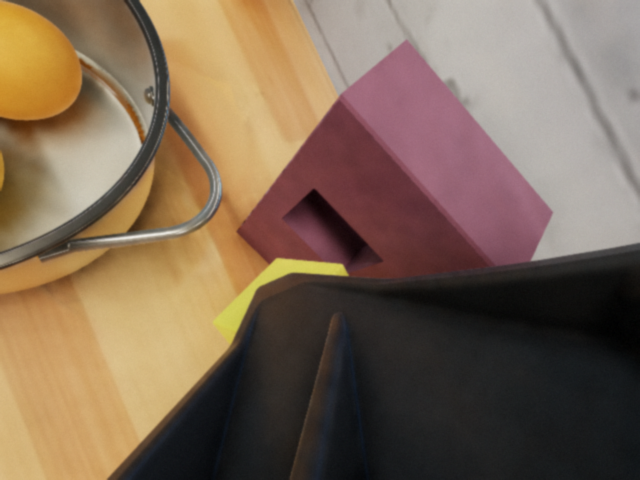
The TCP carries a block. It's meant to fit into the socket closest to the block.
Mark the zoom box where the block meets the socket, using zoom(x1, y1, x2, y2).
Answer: zoom(260, 130, 570, 440)
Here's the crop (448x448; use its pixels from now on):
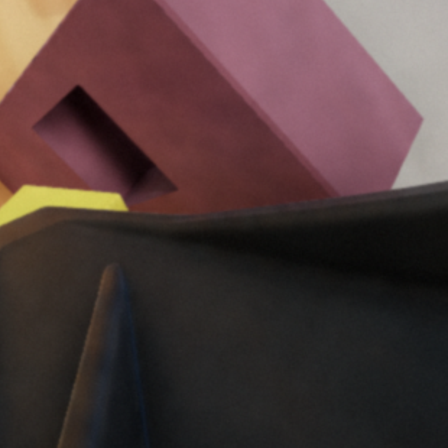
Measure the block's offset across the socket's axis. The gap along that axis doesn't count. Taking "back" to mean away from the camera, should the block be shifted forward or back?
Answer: back
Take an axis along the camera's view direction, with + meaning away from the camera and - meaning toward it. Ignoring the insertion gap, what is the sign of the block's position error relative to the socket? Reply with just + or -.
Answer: -
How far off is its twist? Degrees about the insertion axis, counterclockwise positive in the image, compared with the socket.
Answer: -24
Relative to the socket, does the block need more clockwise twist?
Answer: No.
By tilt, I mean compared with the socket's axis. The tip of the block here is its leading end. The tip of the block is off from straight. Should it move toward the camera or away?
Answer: toward
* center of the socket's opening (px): (98, 155)
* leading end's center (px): (97, 240)
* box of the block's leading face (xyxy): [23, 183, 177, 300]
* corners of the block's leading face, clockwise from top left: (23, 183), (120, 192), (177, 300), (80, 275)
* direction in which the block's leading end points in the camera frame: [0.58, -0.61, 0.54]
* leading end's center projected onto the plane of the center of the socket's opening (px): (147, 177)
